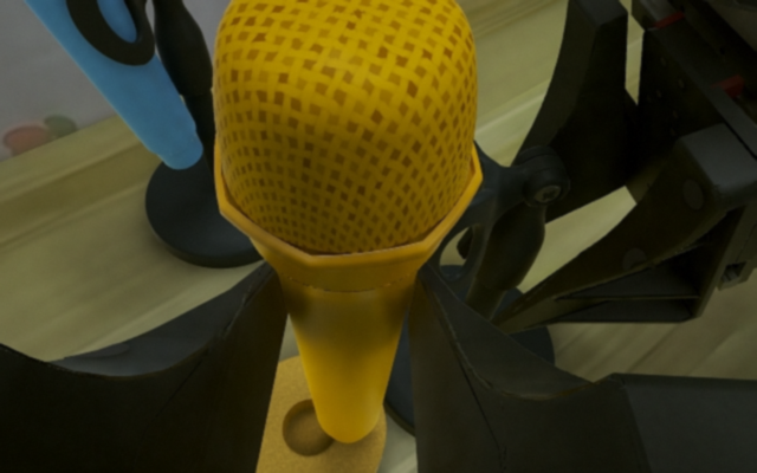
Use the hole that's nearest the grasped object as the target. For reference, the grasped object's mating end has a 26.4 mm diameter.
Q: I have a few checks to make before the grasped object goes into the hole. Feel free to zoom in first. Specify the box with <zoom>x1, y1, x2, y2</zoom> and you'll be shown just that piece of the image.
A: <zoom>230, 253, 450, 473</zoom>
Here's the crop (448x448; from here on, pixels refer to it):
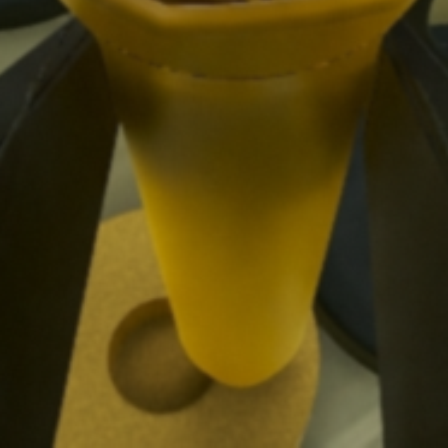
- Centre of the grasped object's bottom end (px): (242, 335)
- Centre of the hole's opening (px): (164, 354)
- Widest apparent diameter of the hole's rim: 119 px
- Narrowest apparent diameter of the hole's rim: 110 px
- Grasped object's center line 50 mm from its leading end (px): (241, 276)
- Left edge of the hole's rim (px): (107, 353)
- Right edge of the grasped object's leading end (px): (291, 336)
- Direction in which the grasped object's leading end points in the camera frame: [-0.05, 0.54, 0.84]
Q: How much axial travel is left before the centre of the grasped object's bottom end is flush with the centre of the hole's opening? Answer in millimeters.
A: Can't tell exactly when looking along the axis: roughly 0 to 22 mm. A side view would settle it.
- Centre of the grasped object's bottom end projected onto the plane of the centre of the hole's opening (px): (242, 347)
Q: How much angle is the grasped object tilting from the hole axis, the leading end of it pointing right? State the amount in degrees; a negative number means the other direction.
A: 0
